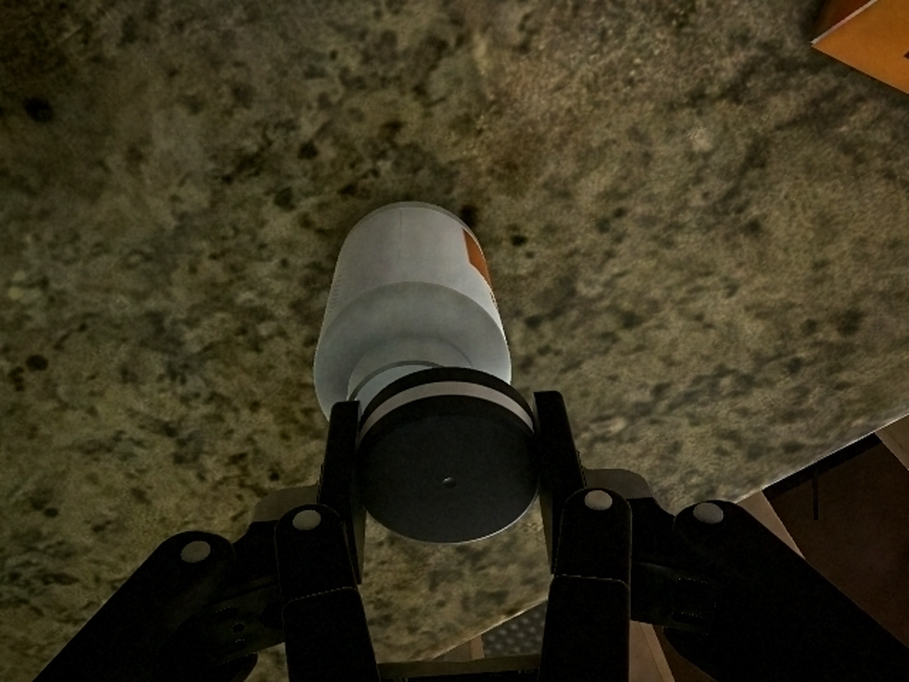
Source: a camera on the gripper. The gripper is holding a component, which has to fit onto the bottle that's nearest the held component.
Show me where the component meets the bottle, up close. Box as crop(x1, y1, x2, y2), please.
crop(280, 320, 600, 640)
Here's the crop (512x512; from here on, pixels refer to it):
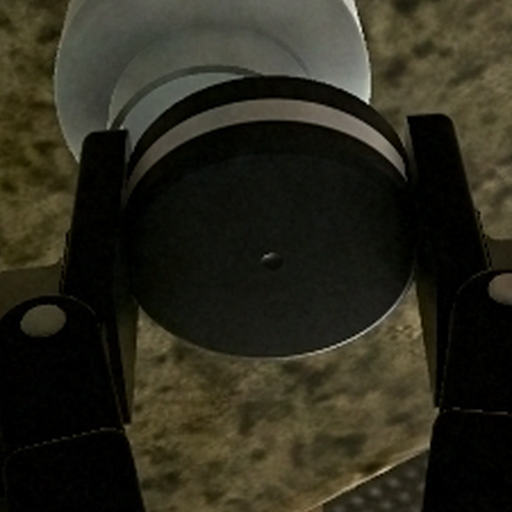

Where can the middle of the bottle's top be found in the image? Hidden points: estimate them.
(214, 164)

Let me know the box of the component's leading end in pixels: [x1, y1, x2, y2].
[124, 72, 410, 288]

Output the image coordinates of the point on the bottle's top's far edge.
(219, 257)

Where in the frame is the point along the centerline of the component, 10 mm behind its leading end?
(270, 237)

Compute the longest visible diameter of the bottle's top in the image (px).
221 px

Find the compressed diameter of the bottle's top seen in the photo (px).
191 px

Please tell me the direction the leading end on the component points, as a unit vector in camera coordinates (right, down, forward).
[-0.04, -0.58, 0.82]

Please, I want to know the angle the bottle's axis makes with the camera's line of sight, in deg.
29.9°

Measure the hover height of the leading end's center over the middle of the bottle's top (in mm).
6.6 mm

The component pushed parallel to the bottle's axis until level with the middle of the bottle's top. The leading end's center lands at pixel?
(266, 163)

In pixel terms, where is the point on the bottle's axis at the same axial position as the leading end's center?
(214, 188)

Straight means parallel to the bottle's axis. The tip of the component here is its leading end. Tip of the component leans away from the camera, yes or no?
No

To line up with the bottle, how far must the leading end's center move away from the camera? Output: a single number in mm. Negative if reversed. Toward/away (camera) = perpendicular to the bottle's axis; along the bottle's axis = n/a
-0.3
